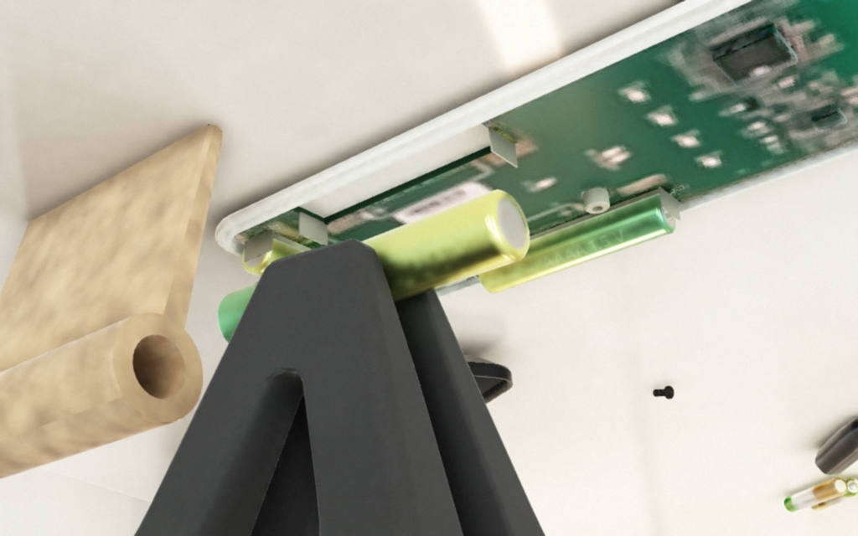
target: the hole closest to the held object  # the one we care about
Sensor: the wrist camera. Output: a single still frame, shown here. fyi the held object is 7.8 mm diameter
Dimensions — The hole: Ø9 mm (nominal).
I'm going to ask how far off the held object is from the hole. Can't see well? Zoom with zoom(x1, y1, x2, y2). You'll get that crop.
zoom(50, 220, 310, 480)
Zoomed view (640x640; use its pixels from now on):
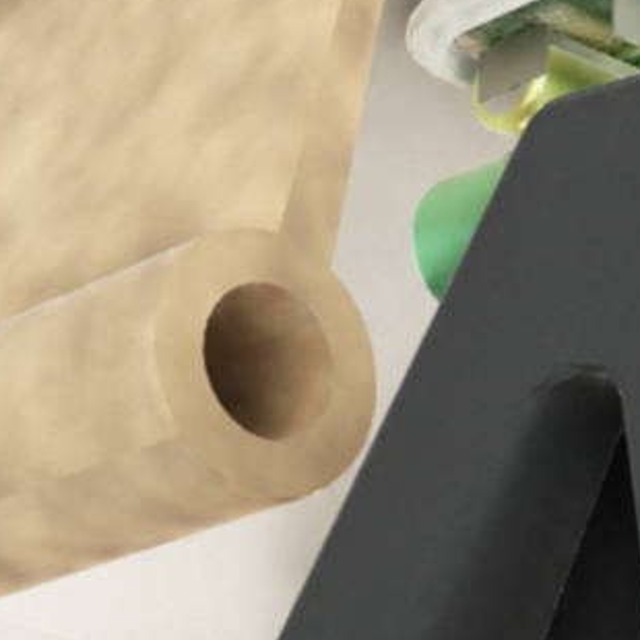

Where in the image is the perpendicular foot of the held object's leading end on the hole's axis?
(493, 276)

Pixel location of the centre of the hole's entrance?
(270, 360)

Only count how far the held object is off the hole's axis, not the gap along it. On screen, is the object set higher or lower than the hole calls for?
higher

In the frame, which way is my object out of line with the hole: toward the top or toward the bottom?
top

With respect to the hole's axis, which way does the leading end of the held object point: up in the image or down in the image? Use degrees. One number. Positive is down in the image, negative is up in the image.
-1

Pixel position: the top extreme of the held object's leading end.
(425, 184)

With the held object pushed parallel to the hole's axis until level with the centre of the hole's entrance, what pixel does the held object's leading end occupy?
(229, 342)

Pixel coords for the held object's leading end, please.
(452, 256)

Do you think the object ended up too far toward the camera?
Yes

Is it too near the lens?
Yes

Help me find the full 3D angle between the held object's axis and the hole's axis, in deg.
1°
